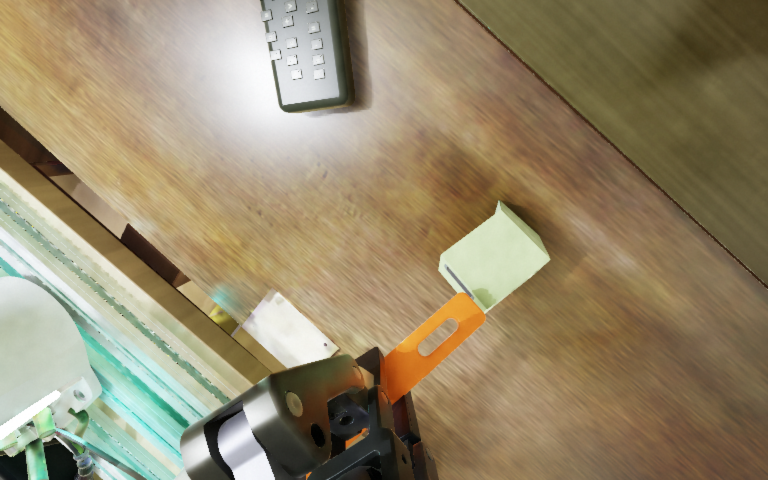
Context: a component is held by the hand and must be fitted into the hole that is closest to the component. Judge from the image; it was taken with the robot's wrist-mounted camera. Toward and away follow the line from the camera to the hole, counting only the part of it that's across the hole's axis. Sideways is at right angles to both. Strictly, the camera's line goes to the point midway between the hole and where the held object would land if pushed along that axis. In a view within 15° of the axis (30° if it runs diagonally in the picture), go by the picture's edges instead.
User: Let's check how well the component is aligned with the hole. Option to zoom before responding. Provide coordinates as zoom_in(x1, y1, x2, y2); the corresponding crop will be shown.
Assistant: zoom_in(350, 220, 600, 470)
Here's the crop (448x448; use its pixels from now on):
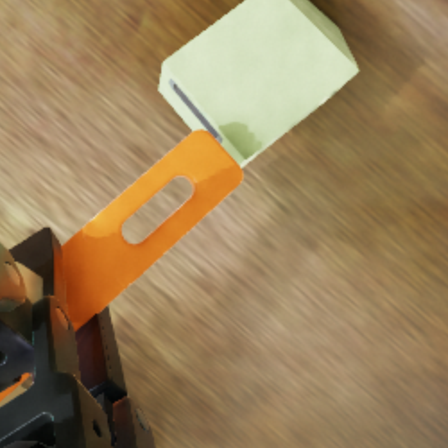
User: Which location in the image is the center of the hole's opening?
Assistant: (195, 110)
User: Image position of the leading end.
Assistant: (223, 150)
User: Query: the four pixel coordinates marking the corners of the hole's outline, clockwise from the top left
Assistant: (174, 82), (219, 134), (215, 139), (172, 88)
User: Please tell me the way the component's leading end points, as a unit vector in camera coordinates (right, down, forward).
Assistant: [0.77, -0.60, 0.23]
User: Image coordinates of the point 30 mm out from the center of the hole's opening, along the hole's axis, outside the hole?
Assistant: (125, 164)
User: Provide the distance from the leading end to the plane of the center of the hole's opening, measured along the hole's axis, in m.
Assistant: 0.006
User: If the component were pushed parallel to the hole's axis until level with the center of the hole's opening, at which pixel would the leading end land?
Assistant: (238, 139)
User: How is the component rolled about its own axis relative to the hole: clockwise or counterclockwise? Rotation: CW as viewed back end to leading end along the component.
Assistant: clockwise
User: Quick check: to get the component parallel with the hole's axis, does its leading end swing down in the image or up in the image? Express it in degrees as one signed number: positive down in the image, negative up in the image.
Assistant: 3
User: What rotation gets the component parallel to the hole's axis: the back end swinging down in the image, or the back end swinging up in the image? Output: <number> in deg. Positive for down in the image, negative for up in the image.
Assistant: -3
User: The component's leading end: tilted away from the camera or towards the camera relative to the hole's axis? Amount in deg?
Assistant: 5° away
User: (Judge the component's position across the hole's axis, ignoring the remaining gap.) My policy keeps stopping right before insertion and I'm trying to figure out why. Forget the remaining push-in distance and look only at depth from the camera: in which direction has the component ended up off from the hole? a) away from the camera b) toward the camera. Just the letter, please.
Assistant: b
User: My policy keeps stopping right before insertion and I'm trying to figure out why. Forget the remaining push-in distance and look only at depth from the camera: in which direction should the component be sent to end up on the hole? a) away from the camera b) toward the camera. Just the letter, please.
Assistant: a
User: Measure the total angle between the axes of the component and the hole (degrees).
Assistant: 6
